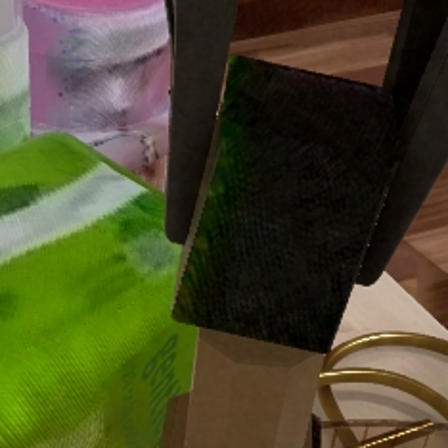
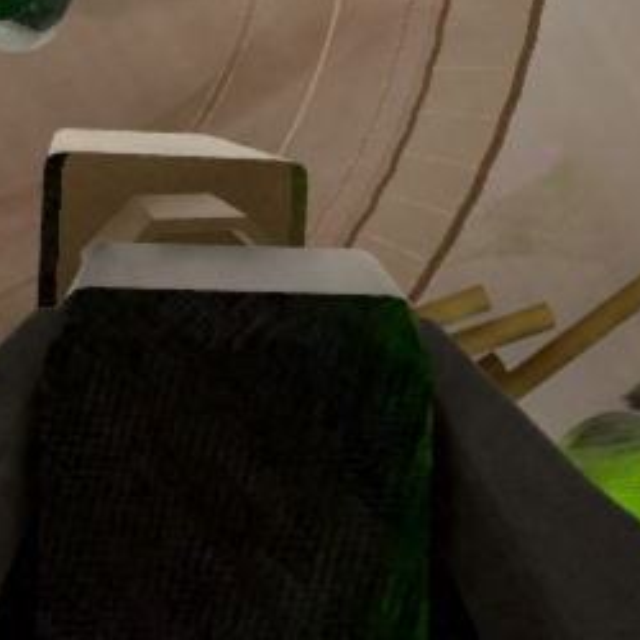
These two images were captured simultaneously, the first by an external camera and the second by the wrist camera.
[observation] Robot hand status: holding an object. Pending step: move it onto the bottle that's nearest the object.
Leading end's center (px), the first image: (254, 285)
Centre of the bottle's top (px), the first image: (261, 326)
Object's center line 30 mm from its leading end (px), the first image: (304, 126)
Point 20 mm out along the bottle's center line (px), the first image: (279, 224)
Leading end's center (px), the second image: (228, 411)
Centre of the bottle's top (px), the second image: (203, 331)
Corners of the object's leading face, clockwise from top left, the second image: (86, 241), (380, 249), (371, 582), (76, 573)
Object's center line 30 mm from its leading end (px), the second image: (233, 511)
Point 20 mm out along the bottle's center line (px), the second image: (232, 375)
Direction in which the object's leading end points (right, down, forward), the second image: [0.00, 0.01, 1.00]
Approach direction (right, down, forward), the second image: [-0.13, 0.01, 0.99]
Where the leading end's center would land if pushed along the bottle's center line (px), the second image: (223, 402)
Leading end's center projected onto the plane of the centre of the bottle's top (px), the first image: (251, 302)
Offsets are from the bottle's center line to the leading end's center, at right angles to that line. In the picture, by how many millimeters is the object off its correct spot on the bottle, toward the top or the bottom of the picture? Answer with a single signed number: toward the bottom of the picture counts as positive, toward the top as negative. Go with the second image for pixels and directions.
+6.9 mm
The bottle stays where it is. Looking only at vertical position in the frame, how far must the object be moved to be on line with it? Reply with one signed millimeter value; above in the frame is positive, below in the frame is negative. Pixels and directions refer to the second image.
+6.9 mm
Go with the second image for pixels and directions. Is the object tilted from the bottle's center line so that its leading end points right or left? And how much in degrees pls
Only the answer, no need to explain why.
Right, 7 degrees
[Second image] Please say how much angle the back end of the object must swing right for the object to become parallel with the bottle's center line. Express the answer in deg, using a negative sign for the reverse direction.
7
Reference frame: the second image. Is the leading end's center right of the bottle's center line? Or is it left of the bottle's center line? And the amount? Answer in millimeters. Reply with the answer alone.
Right, 1.9 mm
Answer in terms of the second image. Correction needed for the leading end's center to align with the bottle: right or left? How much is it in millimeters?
Left, 1.9 mm
